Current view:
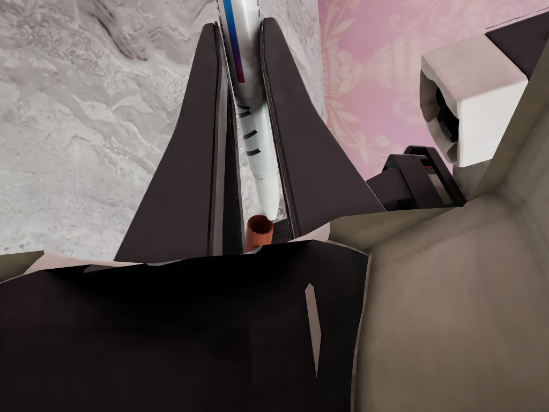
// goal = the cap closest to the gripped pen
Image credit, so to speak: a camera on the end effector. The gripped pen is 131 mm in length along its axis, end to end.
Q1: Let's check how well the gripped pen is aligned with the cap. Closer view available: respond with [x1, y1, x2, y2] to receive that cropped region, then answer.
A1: [220, 160, 320, 260]
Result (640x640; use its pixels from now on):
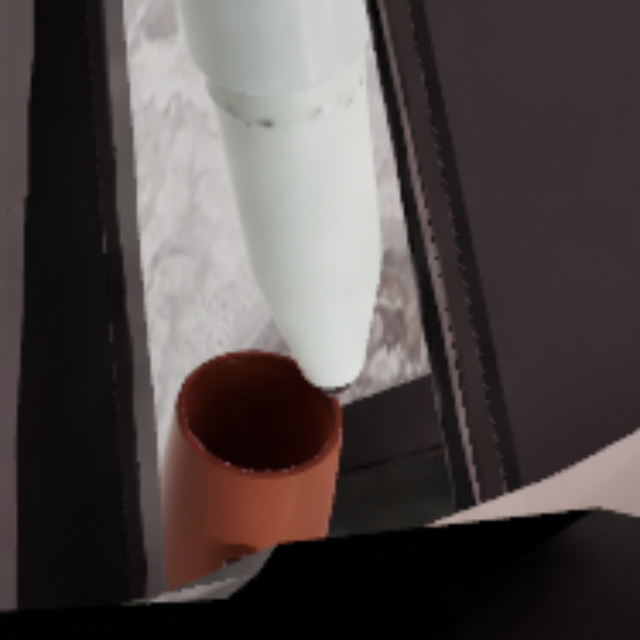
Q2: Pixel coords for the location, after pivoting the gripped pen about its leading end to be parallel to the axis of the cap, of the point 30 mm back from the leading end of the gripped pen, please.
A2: (414, 27)
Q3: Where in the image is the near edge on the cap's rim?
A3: (247, 468)
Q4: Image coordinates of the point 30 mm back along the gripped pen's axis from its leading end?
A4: (281, 50)
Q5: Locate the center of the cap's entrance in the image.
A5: (259, 412)
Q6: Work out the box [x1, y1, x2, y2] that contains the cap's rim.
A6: [186, 356, 332, 469]
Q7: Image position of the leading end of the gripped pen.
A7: (336, 389)
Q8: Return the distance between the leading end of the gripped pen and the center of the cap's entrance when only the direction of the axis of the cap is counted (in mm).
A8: 5 mm
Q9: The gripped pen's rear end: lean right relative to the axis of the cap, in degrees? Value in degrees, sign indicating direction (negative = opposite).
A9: -13
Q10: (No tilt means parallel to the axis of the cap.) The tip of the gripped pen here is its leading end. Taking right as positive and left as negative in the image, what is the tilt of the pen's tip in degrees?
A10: 13°
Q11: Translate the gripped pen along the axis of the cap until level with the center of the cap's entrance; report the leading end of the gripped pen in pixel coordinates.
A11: (325, 439)
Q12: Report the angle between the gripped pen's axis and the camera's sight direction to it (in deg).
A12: 38°
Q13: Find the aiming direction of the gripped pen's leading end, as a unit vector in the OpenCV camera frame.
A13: [0.09, 0.63, 0.77]
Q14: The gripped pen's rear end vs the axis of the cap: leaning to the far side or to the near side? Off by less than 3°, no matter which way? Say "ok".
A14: near side
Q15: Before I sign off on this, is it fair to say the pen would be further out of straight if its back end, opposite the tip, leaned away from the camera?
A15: No
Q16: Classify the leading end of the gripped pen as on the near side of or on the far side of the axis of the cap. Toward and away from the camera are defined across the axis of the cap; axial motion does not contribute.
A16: near side
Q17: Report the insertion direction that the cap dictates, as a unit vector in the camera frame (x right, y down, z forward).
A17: [-0.14, 0.67, 0.72]
